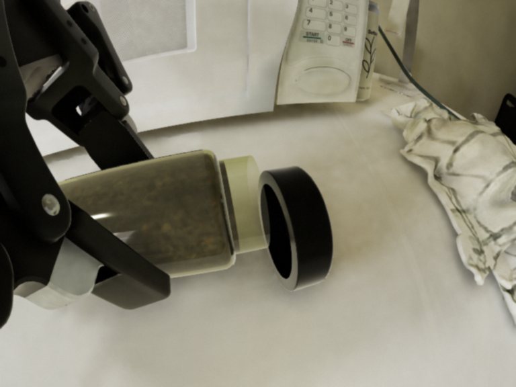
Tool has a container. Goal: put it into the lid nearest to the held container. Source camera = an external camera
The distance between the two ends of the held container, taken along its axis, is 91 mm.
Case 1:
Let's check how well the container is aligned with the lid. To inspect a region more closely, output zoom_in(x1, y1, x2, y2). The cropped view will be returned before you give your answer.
zoom_in(40, 90, 290, 340)
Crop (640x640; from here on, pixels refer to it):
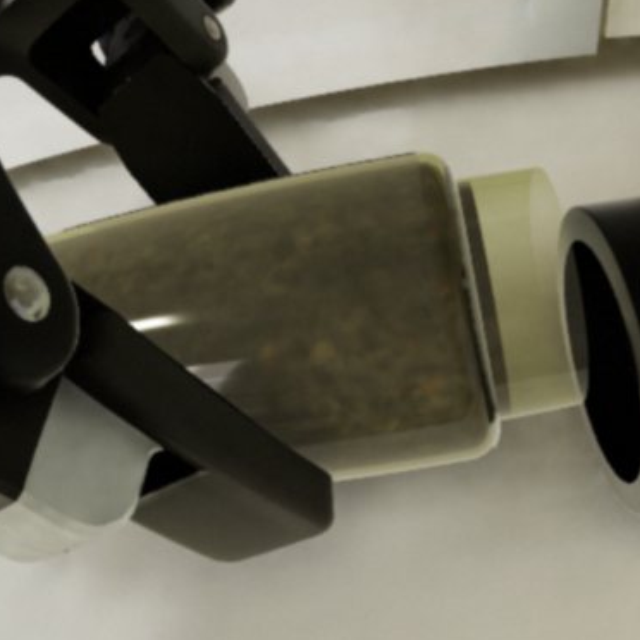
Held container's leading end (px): (555, 286)
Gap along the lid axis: 3.3 mm
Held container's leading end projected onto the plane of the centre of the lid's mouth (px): (577, 281)
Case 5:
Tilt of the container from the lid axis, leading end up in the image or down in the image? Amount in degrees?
Down, 1 degree
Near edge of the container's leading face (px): (577, 270)
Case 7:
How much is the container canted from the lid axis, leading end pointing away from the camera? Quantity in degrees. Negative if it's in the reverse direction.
-1
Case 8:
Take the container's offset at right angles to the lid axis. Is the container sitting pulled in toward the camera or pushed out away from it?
Pushed out away from the camera, 2.4 mm.
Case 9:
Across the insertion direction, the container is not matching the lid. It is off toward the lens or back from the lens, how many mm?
Back from the lens, 2.4 mm.
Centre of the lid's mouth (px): (598, 363)
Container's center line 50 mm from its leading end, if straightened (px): (222, 347)
